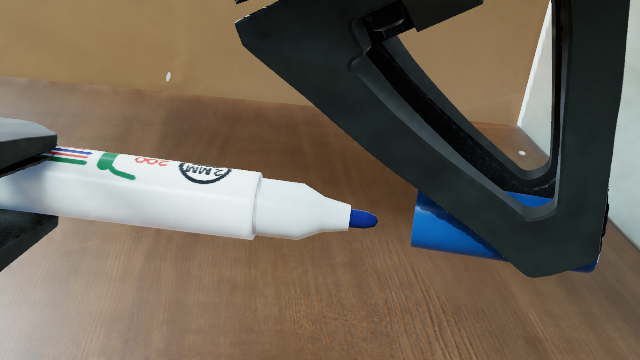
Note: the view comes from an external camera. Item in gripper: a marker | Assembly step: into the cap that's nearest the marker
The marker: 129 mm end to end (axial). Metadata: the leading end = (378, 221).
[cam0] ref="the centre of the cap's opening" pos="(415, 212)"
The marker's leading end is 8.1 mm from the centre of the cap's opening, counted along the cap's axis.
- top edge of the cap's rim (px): (420, 182)
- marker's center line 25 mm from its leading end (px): (268, 207)
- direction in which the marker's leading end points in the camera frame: [0.99, 0.13, -0.03]
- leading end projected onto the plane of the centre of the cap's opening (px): (414, 227)
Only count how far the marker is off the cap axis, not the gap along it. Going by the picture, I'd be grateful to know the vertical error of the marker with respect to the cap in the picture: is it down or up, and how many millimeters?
Down, 3.3 mm
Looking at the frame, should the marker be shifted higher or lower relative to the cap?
Higher
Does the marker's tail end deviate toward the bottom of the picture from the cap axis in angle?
yes
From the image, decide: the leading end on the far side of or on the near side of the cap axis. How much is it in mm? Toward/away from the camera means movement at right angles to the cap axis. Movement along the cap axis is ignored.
Unclear from this view: somewhere between 3.0 mm to the near side and 20.0 mm to the far side. A closer look or another angle would help.
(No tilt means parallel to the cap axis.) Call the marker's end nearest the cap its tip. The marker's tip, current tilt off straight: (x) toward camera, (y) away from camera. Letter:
y
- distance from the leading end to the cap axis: 3.6 mm
